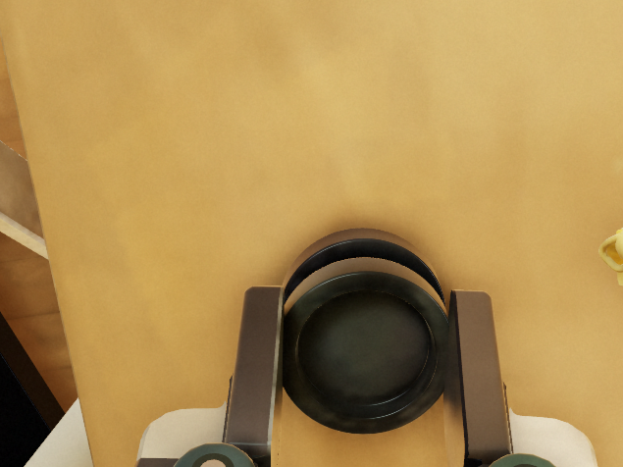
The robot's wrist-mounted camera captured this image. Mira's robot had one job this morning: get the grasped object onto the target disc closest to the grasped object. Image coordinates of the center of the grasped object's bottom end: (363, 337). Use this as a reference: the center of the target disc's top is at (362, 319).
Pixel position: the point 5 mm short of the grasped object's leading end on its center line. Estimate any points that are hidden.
(364, 349)
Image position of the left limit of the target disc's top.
(278, 332)
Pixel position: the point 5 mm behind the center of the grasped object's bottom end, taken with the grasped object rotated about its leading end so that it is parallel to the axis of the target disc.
(365, 348)
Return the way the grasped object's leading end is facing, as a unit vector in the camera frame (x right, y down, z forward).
[-0.01, -0.30, 0.95]
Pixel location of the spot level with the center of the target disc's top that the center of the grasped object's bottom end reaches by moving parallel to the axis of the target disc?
(361, 323)
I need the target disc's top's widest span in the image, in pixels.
168
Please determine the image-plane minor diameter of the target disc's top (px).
155
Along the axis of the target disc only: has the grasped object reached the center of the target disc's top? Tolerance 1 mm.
No
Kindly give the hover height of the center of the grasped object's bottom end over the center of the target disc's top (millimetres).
6.4
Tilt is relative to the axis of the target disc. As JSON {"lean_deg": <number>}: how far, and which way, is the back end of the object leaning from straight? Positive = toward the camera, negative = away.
{"lean_deg": -2}
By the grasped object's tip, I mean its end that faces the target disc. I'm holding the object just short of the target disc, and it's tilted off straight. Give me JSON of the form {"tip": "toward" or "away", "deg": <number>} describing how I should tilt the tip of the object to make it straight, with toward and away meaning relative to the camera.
{"tip": "away", "deg": 2}
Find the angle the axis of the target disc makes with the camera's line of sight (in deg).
23
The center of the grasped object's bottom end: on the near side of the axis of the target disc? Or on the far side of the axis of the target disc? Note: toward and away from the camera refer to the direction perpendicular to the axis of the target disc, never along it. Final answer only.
Far side
